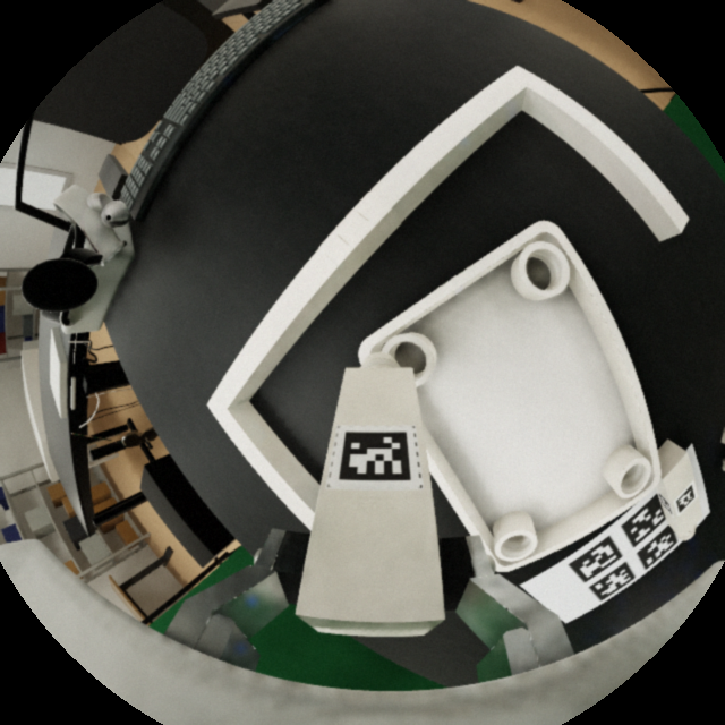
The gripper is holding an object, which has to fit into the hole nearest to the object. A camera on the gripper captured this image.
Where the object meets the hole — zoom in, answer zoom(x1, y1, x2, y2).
zoom(250, 290, 470, 510)
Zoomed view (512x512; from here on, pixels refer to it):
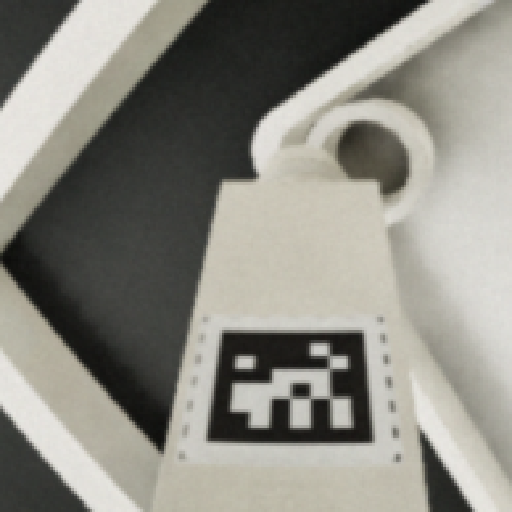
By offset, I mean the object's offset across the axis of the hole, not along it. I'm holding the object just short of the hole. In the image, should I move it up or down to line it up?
up
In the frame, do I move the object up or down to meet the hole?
up
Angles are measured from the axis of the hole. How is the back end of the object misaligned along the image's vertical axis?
Tilted down
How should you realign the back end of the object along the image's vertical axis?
Tilt it up
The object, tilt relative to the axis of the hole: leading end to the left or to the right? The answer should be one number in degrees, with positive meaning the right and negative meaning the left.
-14
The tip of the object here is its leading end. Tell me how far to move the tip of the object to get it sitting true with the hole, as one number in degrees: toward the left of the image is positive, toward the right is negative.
-14°
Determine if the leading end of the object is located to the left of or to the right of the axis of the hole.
Left
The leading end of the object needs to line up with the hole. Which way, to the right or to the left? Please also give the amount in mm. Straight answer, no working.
12.1 mm right
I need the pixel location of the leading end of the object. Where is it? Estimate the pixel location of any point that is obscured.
[301, 180]
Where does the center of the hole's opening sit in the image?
[363, 168]
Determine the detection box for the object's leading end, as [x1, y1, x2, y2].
[258, 142, 344, 216]
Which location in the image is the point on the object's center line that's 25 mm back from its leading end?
[300, 242]
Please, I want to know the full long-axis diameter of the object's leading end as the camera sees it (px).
86
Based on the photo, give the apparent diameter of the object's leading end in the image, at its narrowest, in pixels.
74
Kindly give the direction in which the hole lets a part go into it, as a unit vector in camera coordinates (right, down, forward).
[0.32, -0.13, 0.94]
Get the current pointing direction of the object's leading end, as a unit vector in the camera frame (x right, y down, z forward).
[0.06, -0.48, 0.87]
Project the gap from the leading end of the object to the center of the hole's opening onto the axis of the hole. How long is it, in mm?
Can't tell exactly from nearly end-on: probably 12 to 30 mm. A side view would help.
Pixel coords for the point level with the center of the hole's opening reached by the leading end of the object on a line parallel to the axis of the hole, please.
[317, 172]
